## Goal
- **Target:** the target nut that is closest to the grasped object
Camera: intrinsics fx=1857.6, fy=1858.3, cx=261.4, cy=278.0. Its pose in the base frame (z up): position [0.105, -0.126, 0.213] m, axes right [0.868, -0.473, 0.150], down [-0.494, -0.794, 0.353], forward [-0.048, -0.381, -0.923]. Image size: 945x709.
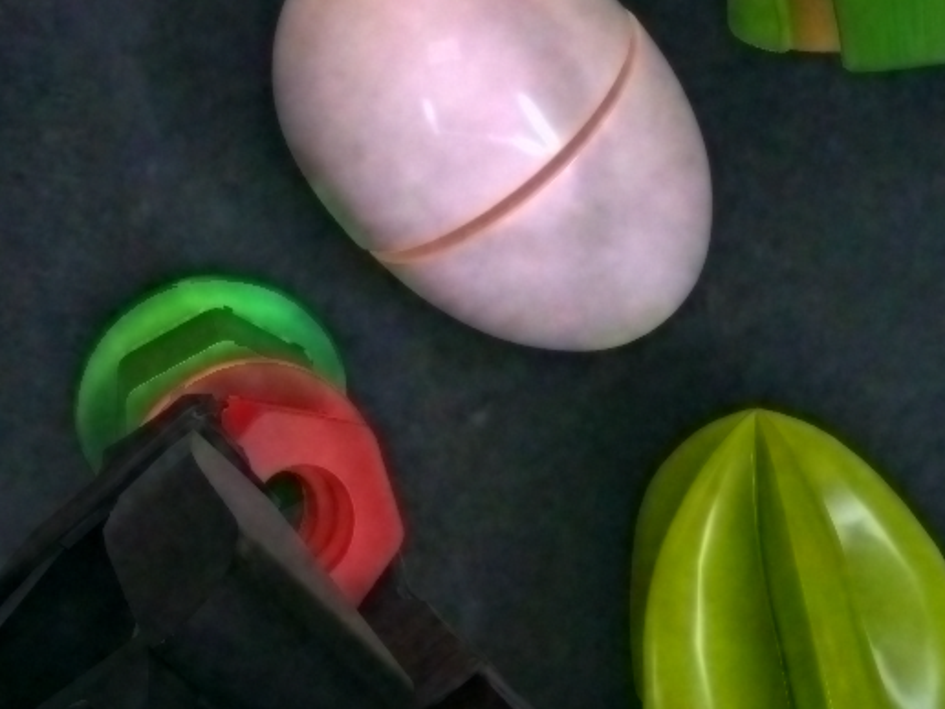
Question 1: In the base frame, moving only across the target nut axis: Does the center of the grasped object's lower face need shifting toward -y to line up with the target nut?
No
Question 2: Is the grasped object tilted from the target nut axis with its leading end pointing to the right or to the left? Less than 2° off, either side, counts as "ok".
Left
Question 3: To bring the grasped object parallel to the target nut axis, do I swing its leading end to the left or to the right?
Right
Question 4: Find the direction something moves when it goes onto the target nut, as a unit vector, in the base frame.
[0.00, 0.00, -1.00]
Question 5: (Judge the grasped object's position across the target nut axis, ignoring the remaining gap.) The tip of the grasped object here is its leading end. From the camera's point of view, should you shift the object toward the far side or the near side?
The near side
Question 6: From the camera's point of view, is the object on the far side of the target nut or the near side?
The far side
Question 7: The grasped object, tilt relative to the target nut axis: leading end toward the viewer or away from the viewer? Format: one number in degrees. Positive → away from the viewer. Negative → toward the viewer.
+12
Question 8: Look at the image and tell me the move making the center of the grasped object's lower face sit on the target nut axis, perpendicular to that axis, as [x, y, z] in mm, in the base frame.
[0.1, 3.1, 0.0]
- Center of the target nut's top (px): (223, 445)
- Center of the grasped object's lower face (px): (248, 507)
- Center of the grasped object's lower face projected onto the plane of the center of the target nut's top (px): (235, 465)
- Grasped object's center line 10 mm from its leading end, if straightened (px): (261, 549)
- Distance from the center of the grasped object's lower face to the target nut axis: 3.1 mm
